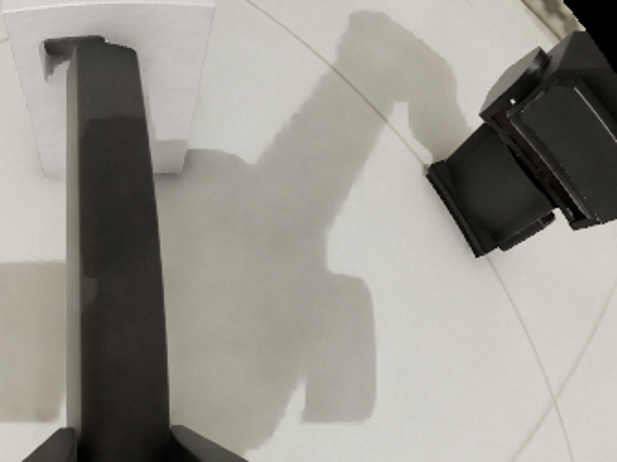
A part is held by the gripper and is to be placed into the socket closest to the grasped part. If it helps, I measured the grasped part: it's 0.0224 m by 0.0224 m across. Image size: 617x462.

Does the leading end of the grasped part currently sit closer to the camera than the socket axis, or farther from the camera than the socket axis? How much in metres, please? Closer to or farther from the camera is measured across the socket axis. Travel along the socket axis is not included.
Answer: 0.000 m
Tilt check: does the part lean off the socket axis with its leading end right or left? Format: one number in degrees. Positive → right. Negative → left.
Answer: 1
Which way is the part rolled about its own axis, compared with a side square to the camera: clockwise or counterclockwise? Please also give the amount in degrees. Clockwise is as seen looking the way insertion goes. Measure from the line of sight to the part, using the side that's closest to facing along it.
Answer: Clockwise, 19 deg
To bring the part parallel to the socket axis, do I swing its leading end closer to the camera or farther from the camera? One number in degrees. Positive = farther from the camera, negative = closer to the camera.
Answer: -1
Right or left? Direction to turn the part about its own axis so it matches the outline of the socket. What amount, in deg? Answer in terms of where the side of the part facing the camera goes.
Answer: Left, 18 deg
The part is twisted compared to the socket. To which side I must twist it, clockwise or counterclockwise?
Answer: Counterclockwise
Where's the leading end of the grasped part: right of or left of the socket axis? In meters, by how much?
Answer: Right, 0.009 m
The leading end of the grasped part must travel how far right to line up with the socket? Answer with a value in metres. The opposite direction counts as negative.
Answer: -0.009
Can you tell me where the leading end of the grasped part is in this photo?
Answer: (100, 64)
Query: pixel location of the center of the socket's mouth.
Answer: (74, 61)
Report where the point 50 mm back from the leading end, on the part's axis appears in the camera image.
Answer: (107, 161)
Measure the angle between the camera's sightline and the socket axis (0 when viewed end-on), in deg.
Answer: 39 deg
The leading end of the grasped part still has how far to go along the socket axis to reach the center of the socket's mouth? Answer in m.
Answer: 0.003 m
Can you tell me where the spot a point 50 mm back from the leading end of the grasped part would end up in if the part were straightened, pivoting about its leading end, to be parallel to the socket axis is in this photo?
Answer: (109, 162)
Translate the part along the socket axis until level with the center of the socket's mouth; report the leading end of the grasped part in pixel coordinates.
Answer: (100, 59)
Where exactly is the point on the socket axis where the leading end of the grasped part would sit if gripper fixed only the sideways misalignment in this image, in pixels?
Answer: (75, 65)
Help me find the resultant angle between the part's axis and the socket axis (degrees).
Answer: 1 deg
